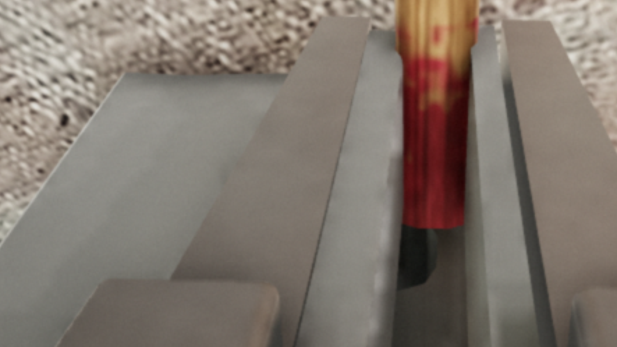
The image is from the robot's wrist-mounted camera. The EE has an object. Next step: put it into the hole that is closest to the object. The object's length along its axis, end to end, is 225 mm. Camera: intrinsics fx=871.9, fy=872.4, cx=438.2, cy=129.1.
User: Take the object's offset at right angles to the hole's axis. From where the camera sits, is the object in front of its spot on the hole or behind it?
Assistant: in front

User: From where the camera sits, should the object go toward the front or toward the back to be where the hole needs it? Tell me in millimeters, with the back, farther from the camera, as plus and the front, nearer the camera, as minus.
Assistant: +2.1 mm

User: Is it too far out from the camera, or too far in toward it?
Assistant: Too far in toward the camera, 2.1 mm.

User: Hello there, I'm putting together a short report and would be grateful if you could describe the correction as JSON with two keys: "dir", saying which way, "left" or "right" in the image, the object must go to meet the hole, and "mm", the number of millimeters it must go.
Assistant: {"dir": "left", "mm": 5.2}
